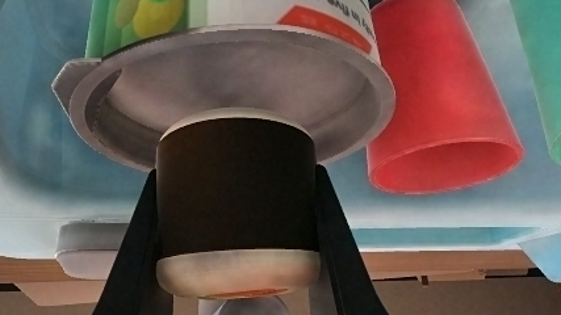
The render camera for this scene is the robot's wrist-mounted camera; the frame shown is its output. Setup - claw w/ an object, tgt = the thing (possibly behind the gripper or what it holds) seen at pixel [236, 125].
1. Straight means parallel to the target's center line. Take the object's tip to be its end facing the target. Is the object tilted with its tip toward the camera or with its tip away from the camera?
It's tilted 3.5° with its tip toward the camera.
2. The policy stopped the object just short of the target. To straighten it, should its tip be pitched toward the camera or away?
Its tip should be pitched away from the camera.
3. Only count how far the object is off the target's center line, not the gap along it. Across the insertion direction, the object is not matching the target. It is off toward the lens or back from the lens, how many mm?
Back from the lens, 1.7 mm.
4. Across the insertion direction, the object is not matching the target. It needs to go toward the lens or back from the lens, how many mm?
Toward the lens, 1.7 mm.
